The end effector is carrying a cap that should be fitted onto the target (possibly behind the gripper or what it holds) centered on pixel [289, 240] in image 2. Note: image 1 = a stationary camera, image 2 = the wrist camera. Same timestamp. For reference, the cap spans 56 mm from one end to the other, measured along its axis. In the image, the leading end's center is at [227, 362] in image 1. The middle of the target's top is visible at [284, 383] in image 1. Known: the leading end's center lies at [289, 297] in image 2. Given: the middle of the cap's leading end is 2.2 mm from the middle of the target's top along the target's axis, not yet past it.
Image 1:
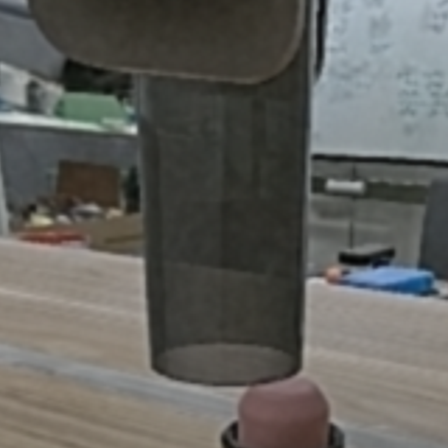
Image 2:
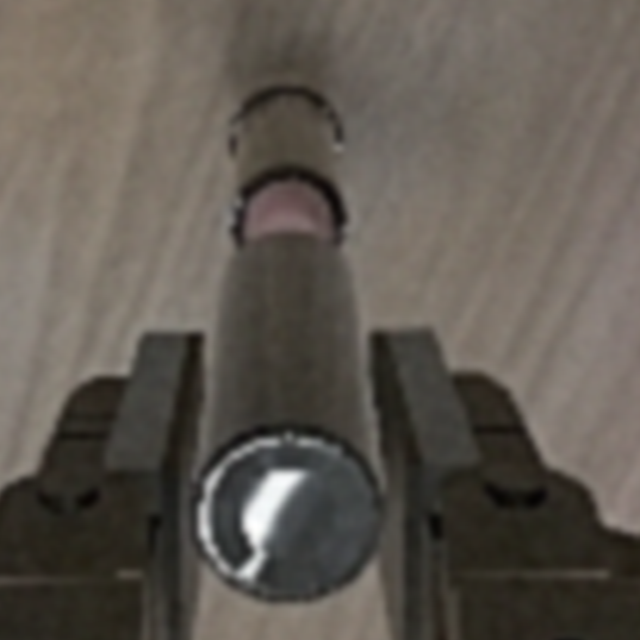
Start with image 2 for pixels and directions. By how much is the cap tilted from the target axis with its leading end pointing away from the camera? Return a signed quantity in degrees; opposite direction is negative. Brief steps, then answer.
If it were straight, the cap would be seen about 21° from end-on
It's seen about 21° from end-on
Its tail end leans 21 - 21 = 0°
So: 0

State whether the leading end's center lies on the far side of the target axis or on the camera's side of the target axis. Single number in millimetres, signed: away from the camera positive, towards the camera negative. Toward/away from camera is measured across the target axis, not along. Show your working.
Image 2: leading end at [289, 297], target at [289, 240]
Image 1: leading end at [227, 362], target at [284, 383]
Let g be the gap along the axis, d the offset away from image 2's camera, and s the offset to the right in image 2
s ≈ -0.2 mm
In image 2 it looks 7.4 mm out along the axis: 0.33 g + 0.94 d = 7.4
In image 1 it looks 2.4 mm out along the axis: 0.95 g + 0.03 d - 0.32 s = 2.4
Solving: g = 2.2 mm, d = 7.1 mm
So: 7.1
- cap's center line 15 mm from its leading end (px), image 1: [226, 234]
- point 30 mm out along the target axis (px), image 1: [288, 108]
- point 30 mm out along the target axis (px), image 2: [291, 331]
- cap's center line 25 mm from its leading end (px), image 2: [289, 377]
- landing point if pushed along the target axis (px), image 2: [289, 291]
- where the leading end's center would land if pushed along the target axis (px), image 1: [227, 379]
